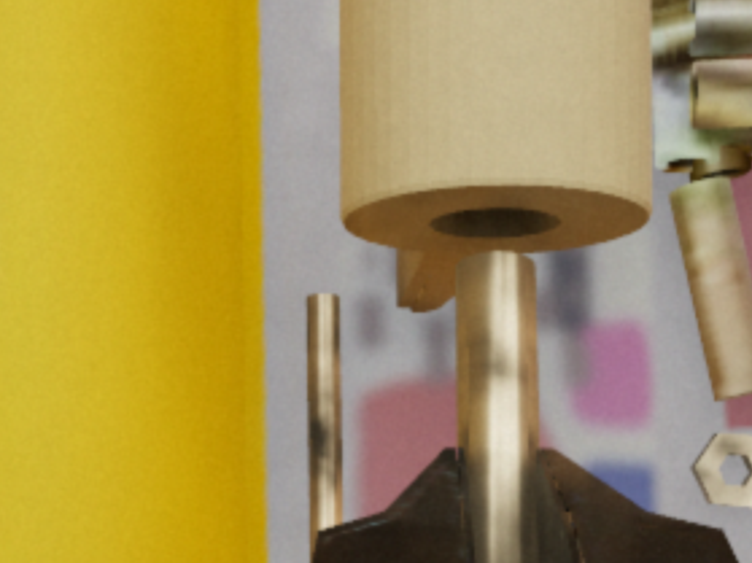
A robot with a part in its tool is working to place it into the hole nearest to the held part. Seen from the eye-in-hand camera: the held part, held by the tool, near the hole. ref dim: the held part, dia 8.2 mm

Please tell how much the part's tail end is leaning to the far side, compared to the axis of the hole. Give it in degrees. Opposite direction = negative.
-11
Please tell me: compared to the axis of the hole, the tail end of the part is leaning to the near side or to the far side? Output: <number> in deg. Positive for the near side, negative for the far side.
+11
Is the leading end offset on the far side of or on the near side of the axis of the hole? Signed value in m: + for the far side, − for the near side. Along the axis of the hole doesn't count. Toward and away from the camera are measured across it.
+0.007
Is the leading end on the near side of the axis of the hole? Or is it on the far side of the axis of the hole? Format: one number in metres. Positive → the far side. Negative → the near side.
+0.007
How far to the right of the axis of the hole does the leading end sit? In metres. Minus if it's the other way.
0.000
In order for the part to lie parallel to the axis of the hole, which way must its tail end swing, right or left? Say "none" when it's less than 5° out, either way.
none
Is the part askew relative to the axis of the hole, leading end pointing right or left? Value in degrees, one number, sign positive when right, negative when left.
-1
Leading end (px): (495, 267)
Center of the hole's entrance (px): (495, 223)
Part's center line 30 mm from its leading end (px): (500, 548)
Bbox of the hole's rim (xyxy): [428, 208, 561, 238]
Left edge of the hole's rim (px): (428, 225)
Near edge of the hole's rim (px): (494, 208)
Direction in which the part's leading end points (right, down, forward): [0.00, -0.98, 0.21]
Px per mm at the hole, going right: 10.1
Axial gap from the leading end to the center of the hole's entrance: 0.003 m
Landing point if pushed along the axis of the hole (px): (495, 239)
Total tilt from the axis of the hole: 11°
